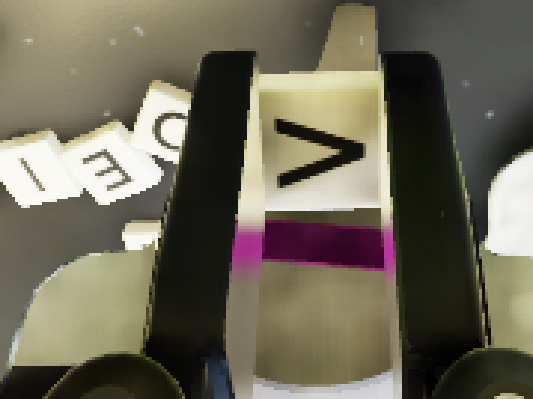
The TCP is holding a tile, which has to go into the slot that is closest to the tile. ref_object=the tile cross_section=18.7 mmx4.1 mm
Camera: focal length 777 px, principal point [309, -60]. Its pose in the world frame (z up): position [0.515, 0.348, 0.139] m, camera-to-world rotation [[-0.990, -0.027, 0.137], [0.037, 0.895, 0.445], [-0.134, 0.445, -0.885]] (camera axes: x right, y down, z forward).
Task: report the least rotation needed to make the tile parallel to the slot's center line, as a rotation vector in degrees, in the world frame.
[-7, 0, 0]
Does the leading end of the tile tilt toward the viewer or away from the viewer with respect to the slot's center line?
Toward
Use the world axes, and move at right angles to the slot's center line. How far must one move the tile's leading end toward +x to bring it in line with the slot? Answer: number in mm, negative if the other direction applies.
+0.5
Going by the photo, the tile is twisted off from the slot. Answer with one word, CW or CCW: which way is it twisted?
CCW
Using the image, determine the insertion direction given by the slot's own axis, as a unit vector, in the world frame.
[0.00, 1.00, 0.00]
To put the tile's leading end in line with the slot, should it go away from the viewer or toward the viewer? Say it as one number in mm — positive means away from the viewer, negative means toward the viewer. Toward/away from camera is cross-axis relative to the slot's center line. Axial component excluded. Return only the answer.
-0.4
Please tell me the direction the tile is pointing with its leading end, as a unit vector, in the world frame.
[-0.01, 0.99, 0.12]
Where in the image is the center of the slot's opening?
[318, 243]
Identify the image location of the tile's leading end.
[321, 202]
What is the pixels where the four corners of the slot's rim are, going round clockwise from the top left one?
[248, 220], [395, 232], [394, 269], [239, 256]
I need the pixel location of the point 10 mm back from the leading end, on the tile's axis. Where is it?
[319, 138]
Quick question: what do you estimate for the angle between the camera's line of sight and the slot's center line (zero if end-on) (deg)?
42
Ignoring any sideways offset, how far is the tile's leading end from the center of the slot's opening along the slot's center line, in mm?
7.0 mm
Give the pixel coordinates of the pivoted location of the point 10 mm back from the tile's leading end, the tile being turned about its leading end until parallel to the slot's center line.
[318, 144]
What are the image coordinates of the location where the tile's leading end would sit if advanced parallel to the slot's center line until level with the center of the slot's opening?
[322, 241]
